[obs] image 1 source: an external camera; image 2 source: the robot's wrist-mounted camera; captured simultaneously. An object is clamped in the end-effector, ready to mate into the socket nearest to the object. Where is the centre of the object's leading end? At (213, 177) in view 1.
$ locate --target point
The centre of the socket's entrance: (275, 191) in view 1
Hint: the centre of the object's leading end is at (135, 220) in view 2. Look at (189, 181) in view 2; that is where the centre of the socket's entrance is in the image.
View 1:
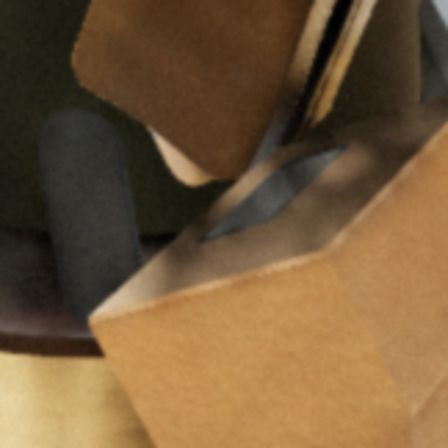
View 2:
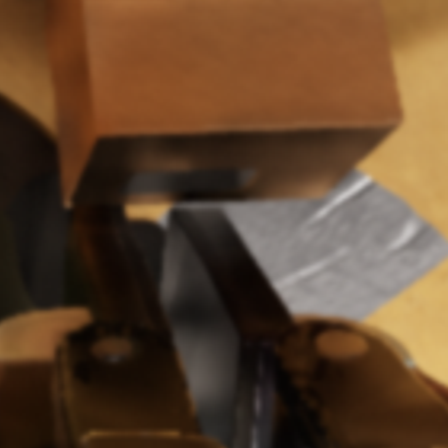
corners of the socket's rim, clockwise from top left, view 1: (201, 239), (280, 166), (346, 145), (269, 219)
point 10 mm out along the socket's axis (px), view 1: (230, 106)
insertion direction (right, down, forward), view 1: [0.44, 0.88, 0.16]
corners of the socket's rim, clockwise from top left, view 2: (135, 173), (259, 168), (241, 189), (123, 193)
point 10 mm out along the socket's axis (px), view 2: (199, 257)
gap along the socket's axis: 0.0019 m
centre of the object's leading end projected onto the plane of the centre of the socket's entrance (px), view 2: (133, 207)
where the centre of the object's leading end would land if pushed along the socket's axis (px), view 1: (221, 192)
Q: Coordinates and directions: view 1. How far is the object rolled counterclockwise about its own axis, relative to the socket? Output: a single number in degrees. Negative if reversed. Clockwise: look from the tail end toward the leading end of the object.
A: +12
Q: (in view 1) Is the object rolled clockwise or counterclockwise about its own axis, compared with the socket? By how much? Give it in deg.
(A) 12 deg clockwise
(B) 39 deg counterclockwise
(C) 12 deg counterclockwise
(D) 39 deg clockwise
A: C
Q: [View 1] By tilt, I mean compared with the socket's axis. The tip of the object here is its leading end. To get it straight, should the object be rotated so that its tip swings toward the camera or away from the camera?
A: Away from the camera
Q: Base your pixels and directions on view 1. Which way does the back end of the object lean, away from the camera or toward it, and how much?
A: Away from the camera, 3 degrees.
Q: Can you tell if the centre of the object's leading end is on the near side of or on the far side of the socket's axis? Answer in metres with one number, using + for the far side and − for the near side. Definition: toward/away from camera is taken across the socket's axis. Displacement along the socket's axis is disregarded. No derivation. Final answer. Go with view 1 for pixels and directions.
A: +0.0115
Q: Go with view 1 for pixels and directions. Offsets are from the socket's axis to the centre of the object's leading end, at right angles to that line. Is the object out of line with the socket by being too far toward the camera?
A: No
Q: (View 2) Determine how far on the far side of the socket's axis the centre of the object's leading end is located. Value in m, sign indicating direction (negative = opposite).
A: +0.0098
